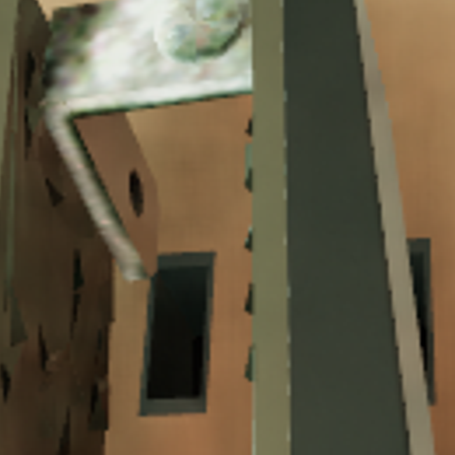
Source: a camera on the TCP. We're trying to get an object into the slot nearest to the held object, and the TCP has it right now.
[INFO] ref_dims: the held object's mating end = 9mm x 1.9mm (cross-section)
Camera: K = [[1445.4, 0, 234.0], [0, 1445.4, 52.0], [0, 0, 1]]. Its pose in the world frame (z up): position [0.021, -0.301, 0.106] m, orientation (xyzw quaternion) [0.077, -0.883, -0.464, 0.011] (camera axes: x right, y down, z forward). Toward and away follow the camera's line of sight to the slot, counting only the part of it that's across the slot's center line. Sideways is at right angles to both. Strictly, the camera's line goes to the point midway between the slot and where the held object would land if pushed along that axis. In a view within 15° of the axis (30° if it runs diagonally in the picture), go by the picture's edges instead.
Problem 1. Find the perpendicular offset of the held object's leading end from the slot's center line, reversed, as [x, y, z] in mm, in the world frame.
[-0.3, -0.1, 3.1]
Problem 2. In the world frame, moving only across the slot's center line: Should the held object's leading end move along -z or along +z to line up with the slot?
+z
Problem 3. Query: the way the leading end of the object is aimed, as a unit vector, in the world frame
[-0.37, 0.92, 0.13]
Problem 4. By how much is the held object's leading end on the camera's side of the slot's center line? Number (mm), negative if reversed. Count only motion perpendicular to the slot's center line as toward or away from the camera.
-2.8
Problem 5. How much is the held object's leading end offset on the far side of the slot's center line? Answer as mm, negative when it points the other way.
2.8
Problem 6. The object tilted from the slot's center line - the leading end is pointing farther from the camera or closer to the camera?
Closer
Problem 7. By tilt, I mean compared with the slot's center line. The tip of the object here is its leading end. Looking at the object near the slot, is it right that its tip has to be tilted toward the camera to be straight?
No
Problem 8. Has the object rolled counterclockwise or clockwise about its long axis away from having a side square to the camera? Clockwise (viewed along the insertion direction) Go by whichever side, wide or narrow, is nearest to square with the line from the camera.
Clockwise
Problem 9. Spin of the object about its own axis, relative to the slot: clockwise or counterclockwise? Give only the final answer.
Counterclockwise
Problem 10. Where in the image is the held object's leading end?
(146, 242)
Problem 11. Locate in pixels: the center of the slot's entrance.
(178, 330)
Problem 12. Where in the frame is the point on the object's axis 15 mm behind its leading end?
(89, 120)
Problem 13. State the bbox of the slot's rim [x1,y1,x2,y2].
[145, 265, 208, 399]
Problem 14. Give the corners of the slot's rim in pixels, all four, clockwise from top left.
(156, 268), (208, 265), (200, 397), (145, 399)
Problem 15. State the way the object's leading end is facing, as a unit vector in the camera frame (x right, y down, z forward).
[0.23, 0.67, 0.71]
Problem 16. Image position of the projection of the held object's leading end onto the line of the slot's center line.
(146, 277)
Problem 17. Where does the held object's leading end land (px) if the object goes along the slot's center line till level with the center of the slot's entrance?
(177, 296)
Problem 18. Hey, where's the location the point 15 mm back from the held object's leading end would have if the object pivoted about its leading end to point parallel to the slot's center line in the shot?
(90, 142)
